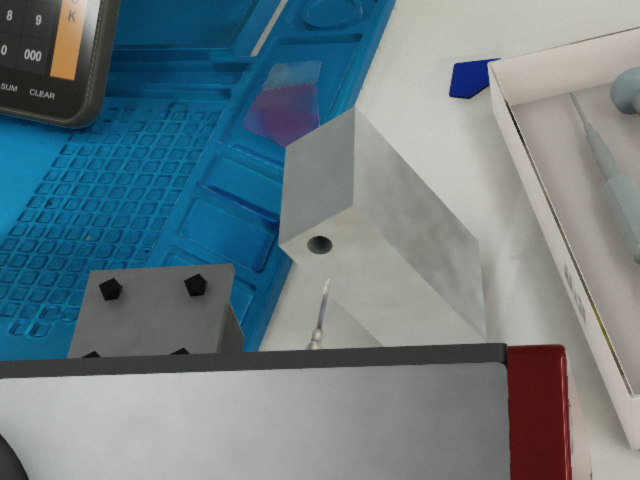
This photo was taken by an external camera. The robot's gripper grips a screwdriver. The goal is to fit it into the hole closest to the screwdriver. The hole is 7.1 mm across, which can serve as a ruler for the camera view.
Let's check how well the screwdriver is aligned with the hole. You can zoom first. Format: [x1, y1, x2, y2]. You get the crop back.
[250, 210, 420, 380]
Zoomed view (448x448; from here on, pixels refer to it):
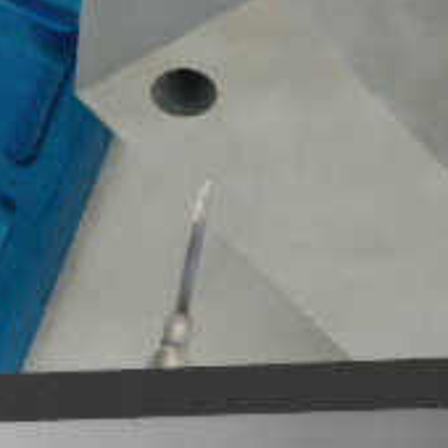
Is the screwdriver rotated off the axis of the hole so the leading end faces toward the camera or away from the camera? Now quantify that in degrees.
0°
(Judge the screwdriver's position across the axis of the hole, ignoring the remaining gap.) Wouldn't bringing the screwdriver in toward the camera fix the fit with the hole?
Yes
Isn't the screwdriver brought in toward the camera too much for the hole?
No
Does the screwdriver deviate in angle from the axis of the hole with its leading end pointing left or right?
right
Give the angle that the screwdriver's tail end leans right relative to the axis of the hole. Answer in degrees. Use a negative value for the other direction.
-6
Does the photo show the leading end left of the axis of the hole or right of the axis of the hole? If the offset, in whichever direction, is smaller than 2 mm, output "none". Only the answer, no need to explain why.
right
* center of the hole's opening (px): (184, 93)
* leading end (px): (207, 183)
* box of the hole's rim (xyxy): [151, 68, 217, 117]
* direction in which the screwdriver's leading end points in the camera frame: [0.14, -0.67, 0.73]
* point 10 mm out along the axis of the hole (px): (181, 157)
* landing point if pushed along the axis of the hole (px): (209, 115)
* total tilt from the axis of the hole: 6°
